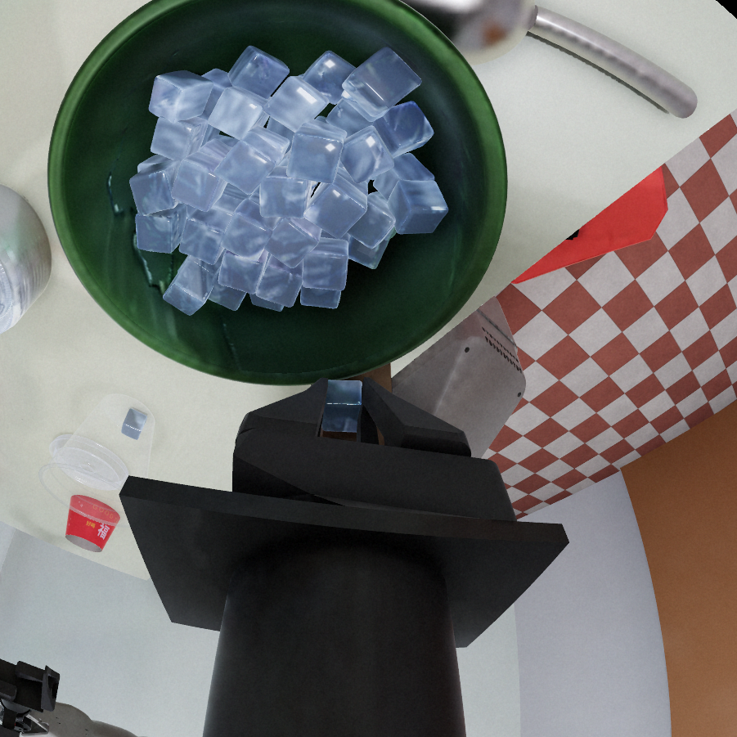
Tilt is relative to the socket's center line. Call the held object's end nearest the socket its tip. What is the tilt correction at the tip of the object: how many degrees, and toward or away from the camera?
5° away from the camera

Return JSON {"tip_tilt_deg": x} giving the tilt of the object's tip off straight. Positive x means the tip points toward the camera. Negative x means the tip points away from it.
{"tip_tilt_deg": 5}

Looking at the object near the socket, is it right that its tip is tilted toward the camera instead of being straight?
Yes
